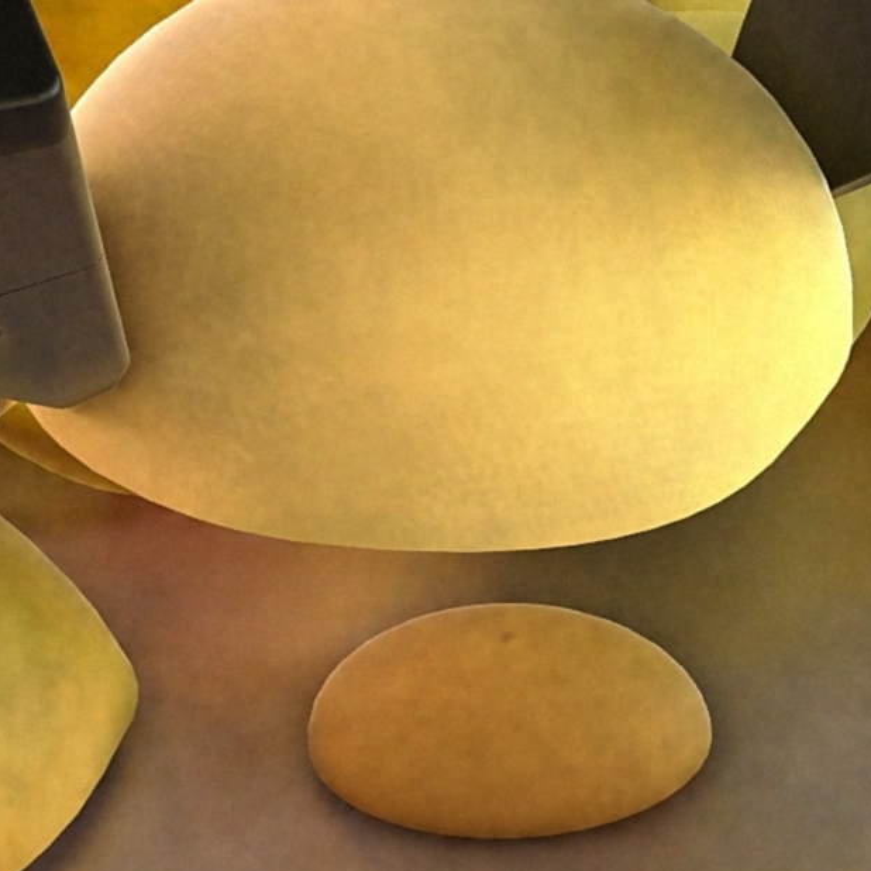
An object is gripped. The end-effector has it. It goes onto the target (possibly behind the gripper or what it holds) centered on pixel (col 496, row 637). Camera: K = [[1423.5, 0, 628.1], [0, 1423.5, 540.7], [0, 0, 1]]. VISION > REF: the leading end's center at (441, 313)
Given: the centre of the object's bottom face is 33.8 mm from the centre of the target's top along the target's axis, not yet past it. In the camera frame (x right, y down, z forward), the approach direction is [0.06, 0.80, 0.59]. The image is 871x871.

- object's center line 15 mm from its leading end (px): (429, 152)
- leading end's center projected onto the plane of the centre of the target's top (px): (489, 617)
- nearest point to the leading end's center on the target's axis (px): (449, 329)
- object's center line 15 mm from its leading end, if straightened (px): (414, 143)
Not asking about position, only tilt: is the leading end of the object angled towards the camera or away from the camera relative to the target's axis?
away
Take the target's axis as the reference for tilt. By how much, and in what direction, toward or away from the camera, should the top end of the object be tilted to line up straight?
7° away from the camera
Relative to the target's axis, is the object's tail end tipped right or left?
right
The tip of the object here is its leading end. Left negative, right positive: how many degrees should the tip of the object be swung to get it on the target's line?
4°
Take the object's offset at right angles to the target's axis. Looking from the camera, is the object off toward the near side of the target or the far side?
Far side
